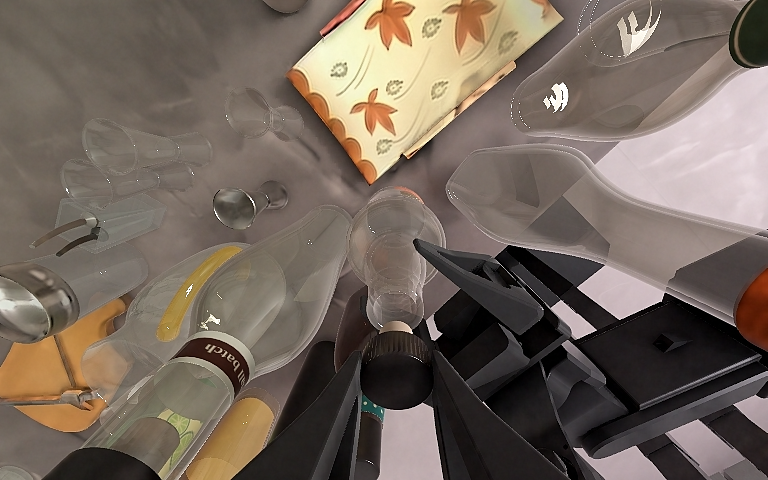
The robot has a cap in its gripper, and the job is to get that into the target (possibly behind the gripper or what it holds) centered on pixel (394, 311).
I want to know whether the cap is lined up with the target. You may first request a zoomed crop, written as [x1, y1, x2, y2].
[310, 230, 480, 400]
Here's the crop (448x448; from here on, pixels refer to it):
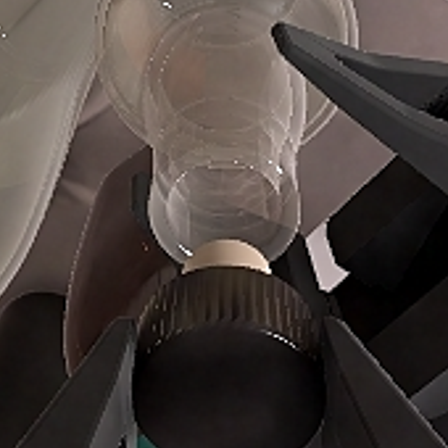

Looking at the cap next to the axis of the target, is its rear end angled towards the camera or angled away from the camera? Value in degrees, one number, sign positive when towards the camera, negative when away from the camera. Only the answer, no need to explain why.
-1

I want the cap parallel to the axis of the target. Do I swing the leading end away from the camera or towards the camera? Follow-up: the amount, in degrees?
away, 1°

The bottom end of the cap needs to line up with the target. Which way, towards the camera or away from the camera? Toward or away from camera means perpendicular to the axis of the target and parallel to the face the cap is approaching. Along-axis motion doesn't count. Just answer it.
towards

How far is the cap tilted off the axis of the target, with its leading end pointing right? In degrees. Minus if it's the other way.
0
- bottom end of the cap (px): (226, 272)
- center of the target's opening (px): (223, 214)
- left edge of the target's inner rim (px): (165, 213)
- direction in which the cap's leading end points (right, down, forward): [0.03, -0.33, 0.94]
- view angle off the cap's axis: 39°
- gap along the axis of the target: 15 mm
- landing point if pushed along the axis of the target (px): (226, 223)
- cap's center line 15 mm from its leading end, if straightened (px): (226, 336)
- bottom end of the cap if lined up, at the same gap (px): (223, 262)
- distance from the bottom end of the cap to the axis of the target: 2 mm
